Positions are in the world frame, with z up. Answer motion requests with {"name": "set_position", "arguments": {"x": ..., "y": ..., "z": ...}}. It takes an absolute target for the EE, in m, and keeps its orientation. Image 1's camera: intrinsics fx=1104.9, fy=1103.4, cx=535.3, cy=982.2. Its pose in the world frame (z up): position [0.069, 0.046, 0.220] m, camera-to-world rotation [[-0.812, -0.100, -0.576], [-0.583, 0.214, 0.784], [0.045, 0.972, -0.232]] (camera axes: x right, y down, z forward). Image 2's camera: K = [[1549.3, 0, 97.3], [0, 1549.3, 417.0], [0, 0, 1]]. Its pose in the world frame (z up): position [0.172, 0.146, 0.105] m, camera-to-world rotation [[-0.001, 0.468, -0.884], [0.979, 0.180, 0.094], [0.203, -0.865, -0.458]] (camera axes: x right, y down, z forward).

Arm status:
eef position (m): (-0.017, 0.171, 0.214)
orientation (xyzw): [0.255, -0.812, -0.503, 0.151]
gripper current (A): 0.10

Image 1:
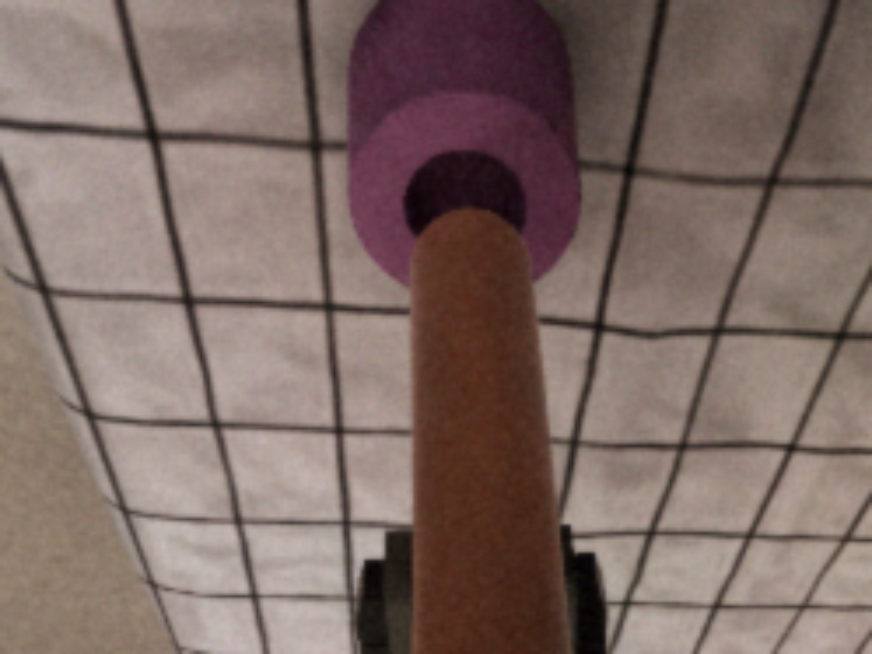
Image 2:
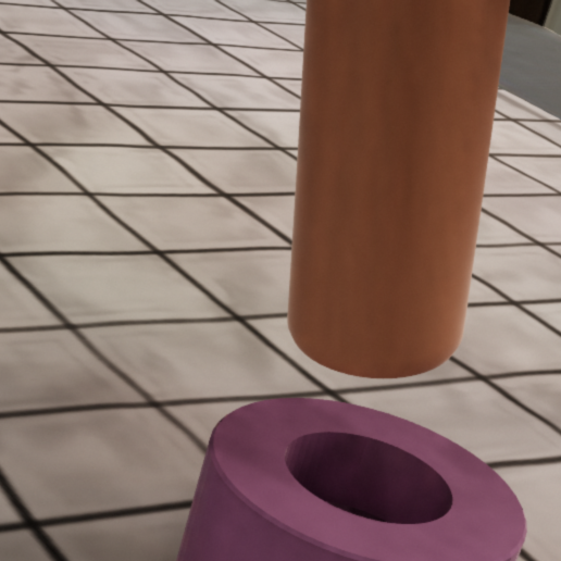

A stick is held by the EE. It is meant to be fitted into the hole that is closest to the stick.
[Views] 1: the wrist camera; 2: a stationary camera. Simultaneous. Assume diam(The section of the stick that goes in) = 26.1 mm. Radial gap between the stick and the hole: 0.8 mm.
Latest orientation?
[0.255, -0.812, -0.503, 0.151]

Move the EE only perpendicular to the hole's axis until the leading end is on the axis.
{"name": "set_position", "arguments": {"x": -0.021, "y": 0.179, "z": 0.214}}
